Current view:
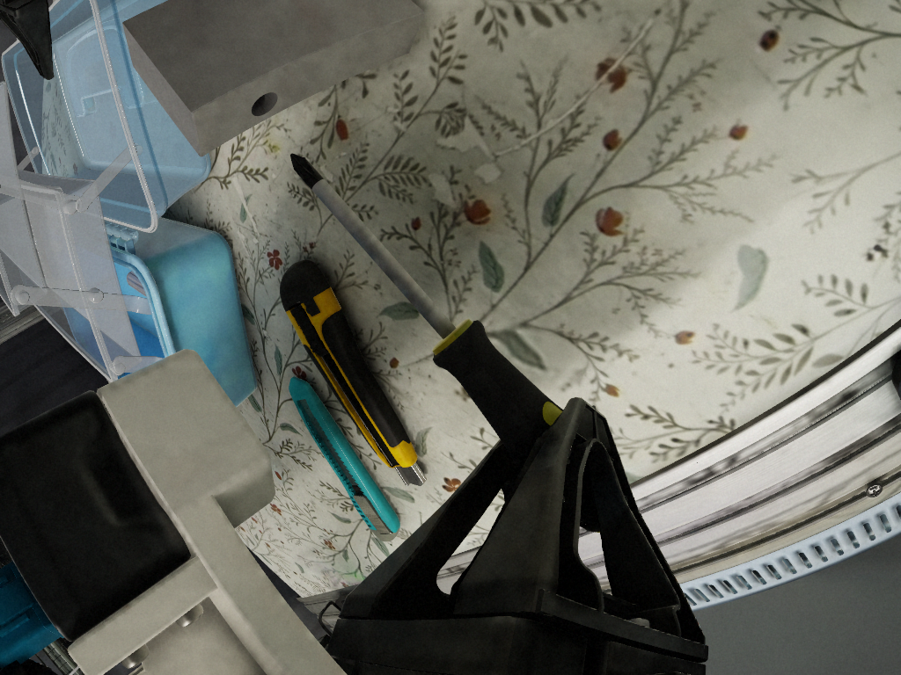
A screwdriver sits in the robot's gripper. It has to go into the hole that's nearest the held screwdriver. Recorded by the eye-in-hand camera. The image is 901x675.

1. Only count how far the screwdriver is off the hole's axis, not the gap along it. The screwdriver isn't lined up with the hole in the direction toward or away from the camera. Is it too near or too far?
Too near
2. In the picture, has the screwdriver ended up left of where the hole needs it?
Yes
